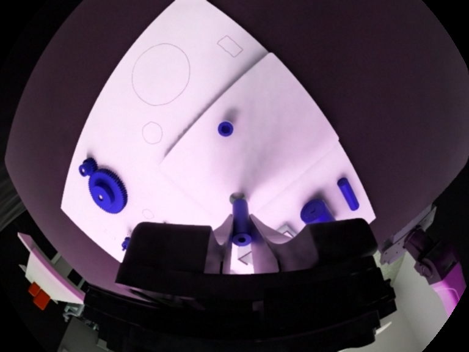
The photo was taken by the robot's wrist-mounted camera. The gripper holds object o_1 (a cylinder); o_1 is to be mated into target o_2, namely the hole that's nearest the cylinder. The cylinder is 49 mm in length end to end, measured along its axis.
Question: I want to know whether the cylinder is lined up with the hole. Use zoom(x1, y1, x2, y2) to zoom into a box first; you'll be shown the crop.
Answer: zoom(190, 160, 290, 260)
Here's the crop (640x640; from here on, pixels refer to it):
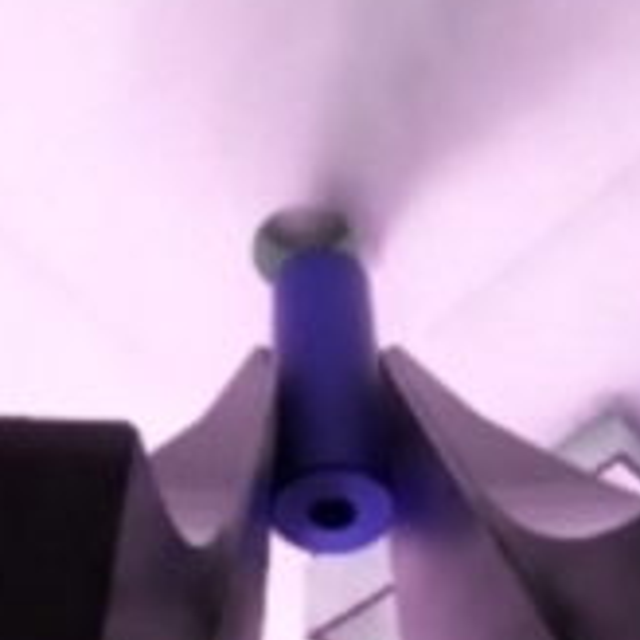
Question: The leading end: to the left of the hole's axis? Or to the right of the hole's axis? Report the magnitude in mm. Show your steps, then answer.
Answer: Leading end at (321, 289), hole at (306, 251)
Gap along the axis ≈ 6.4 mm
Pushed straight in, it lands at (320, 267)
Its miss has a component of 13.5 px to the right
Scale that way ≈ 6.27 px/mm
Offset = 13.5 / 6.27 = 2.2 mm
Final answer: Right, 2.2 mm
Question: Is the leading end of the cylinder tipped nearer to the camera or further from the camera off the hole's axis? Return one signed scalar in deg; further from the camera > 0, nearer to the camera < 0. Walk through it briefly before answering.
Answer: If it were straight, the cylinder would be seen about 33° from end-on
It's seen about 34° from end-on
Its back end leans 34 - 33 = 1° further from the camera, so its leading end points nearer to the camera
Final answer: -1
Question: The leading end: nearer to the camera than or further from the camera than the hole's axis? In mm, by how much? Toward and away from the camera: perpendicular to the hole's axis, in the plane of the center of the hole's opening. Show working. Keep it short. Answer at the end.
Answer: Leading end at (321, 289), hole at (306, 251)
Gap along the axis ≈ 6.4 mm
Pushed straight in, it lands at (320, 267)
Its miss has a component of 16.4 px further from the camera
Scale that way ≈ 5.35 px/mm
Offset = 16.4 / 5.35 = 3.1 mm
Final answer: Further, 3.1 mm
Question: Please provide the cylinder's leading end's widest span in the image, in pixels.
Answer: 100 px
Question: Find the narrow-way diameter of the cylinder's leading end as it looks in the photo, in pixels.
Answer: 83 px
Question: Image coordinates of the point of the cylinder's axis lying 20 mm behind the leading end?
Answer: (325, 368)
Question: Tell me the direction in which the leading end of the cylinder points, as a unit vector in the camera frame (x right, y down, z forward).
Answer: [0.00, -0.41, 0.91]
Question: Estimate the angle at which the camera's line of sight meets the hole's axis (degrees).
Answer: 31 degrees
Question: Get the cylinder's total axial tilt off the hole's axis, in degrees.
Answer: 1 degree
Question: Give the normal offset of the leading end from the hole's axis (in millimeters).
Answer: 3.8 mm
